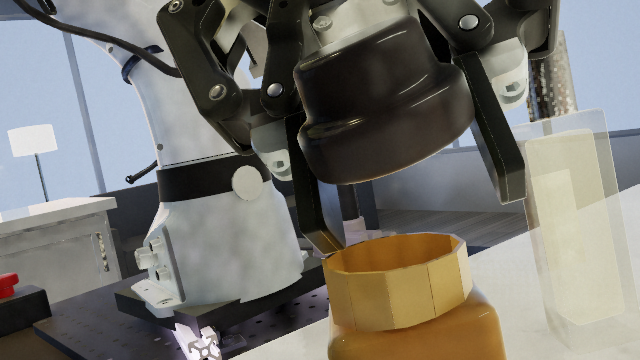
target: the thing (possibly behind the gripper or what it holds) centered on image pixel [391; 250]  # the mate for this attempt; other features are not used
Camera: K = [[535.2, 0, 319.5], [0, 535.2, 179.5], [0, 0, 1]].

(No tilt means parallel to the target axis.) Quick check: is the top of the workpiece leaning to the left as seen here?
Yes.
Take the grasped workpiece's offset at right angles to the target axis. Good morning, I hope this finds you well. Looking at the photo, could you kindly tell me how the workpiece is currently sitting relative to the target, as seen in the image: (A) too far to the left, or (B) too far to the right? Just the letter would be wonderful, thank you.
B
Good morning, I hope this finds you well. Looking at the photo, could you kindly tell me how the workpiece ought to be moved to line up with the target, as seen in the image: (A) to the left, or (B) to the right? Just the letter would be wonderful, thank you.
A
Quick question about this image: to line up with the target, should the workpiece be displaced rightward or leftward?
It should be displaced leftward.
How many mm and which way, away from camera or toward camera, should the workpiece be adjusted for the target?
4.7 mm toward the camera.
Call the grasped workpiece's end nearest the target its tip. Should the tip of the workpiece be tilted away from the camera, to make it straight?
No
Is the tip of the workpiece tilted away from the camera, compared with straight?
Yes
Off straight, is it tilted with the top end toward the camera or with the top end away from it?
Top toward
